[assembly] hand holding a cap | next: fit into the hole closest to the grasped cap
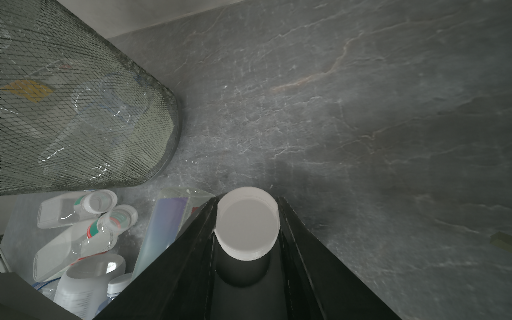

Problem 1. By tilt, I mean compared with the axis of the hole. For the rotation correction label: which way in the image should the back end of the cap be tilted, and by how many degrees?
Right, 4.6°
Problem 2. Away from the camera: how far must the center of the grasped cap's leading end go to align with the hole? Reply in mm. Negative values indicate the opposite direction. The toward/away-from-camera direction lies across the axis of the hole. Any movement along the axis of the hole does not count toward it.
-8.0
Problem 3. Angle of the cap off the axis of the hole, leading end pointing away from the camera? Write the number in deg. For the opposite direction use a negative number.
+1.7
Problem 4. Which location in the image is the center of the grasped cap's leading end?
[247, 224]
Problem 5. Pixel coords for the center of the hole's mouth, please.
[243, 248]
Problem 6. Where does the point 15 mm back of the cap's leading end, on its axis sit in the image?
[247, 215]
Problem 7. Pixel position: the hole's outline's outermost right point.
[272, 252]
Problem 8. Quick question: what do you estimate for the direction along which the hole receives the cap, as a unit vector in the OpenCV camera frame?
[-0.10, 0.70, 0.71]
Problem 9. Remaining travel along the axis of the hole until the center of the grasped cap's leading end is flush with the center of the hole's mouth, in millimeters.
Unclear from nearly end-on: roughly 17 to 31 mm. A look from the side would help.
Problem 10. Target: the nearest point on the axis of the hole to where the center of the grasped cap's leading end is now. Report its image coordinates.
[244, 237]
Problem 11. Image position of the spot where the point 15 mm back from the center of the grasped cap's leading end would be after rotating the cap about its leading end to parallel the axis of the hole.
[249, 214]
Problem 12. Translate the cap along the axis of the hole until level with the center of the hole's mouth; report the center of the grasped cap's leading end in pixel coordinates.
[245, 237]
